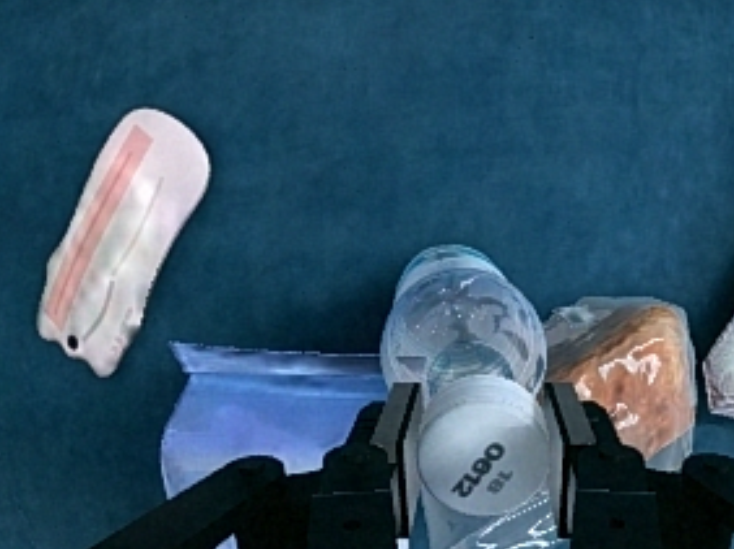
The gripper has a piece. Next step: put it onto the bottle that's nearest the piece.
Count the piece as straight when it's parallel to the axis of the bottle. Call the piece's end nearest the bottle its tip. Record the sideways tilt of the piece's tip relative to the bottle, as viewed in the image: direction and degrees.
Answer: Right, 6°
